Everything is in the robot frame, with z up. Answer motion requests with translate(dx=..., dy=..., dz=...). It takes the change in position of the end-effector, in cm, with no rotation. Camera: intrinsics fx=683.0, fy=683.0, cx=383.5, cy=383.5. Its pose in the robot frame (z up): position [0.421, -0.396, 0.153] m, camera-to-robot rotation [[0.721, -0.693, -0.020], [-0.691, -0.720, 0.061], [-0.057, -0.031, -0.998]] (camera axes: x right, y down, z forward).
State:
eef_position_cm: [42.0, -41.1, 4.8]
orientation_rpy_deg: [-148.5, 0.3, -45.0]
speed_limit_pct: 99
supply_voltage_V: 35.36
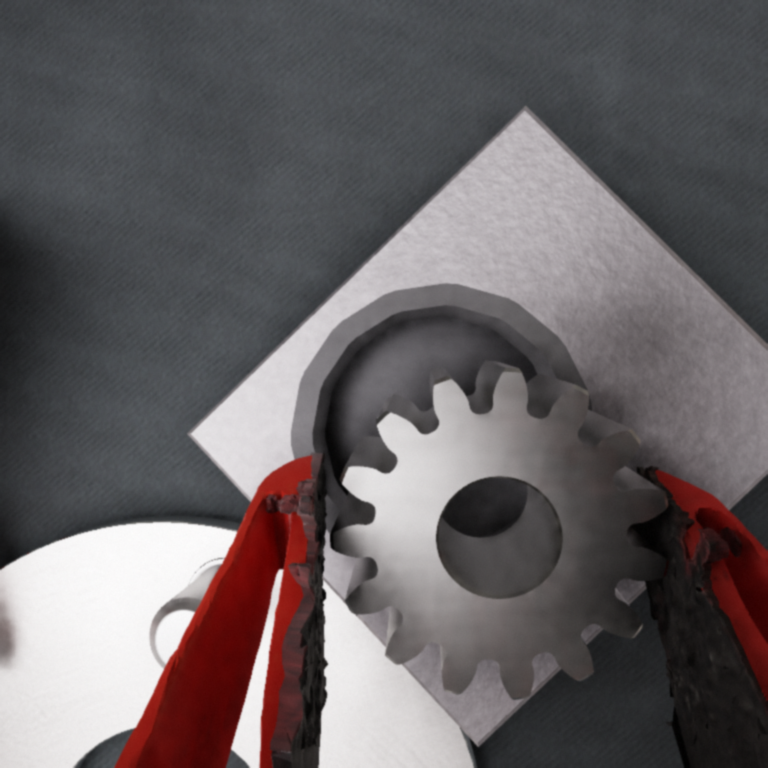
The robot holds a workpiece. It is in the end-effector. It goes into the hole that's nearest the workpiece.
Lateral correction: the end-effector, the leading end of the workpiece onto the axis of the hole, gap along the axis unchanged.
translate(dx=0.2, dy=1.1, dz=0.0)
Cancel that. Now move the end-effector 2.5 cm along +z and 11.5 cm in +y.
translate(dx=0.0, dy=11.5, dz=2.5)
